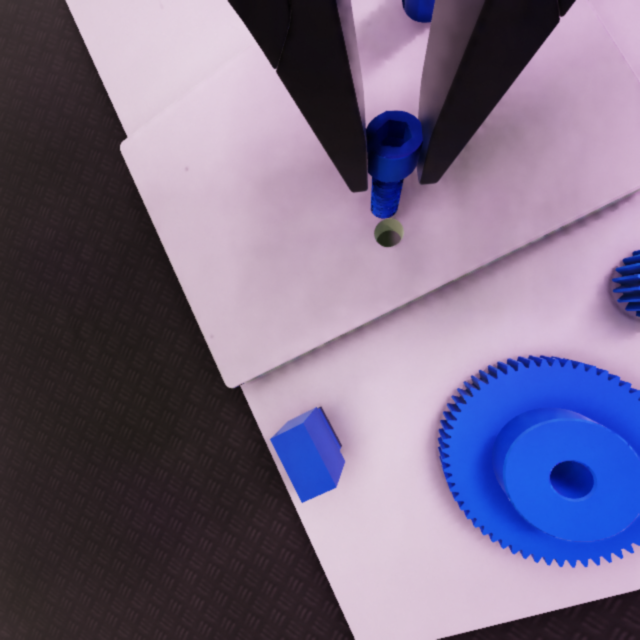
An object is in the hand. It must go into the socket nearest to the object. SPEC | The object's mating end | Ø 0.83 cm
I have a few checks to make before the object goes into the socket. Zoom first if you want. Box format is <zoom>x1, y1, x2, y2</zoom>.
<zoom>260, 120, 450, 310</zoom>
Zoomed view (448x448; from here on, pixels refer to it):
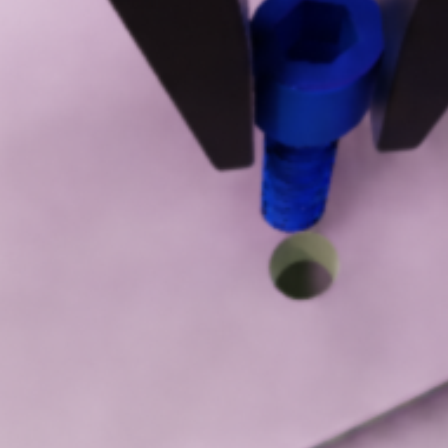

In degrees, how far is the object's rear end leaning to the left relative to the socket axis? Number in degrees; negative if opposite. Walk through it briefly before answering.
Leading end at (292, 206)
20 mm back along its center line: (309, 93)
If it were straight, that would be at (288, 140)
The difference has a component of 23.1 px to the right
At about 10.0 px/mm, that's 23.1 / 10.0 = 2.3 mm
Its rear end leans asin(2.3 / 20) = 7° that way, so its leading end points to the left
=> -7

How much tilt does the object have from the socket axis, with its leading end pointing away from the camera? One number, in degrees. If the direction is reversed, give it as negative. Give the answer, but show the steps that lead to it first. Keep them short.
Leading end at (292, 206)
20 mm back along its center line: (309, 93)
If it were straight, that would be at (288, 140)
The difference has a component of 47.3 px further from the camera
At about 9.7 px/mm, that's 47.3 / 9.7 = 4.9 mm
Its rear end leans asin(4.9 / 20) = 14° that way, so its leading end points nearer to the camera
=> -14

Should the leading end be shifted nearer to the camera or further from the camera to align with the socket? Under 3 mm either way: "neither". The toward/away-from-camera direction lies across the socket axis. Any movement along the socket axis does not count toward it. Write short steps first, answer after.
Leading end at (292, 206), socket at (303, 265)
Gap along the axis ≈ 4.1 mm
Pushed straight in, it lands at (293, 216)
Its miss has a component of 50.0 px further from the camera
Scale that way ≈ 7.4 px/mm
Offset = 50.0 / 7.4 = 6.8 mm
=> Nearer
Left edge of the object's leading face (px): (259, 208)
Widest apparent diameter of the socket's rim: 70 px
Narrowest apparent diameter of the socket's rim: 65 px
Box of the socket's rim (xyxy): [270, 232, 337, 299]
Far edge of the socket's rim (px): (302, 232)
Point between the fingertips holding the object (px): (322, 123)
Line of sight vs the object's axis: 34 degrees
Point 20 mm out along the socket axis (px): (302, 217)
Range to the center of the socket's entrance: 10.5 cm
